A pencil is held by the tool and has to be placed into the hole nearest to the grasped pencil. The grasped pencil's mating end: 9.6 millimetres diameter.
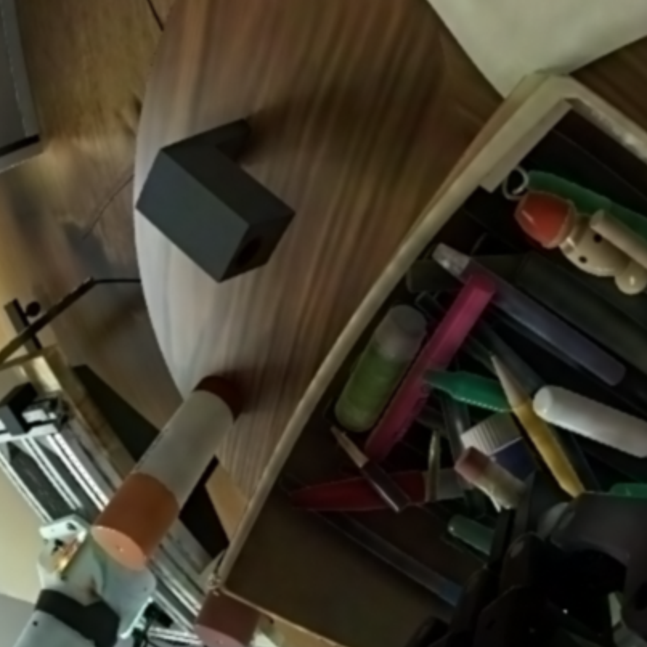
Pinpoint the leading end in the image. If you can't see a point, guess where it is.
(462, 456)
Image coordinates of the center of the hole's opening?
(248, 252)
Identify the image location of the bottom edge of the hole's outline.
(237, 266)
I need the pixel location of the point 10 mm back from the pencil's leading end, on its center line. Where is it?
(488, 476)
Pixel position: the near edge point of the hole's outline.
(243, 248)
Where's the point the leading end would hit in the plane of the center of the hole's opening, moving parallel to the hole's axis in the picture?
(235, 272)
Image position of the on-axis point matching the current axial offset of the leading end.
(478, 439)
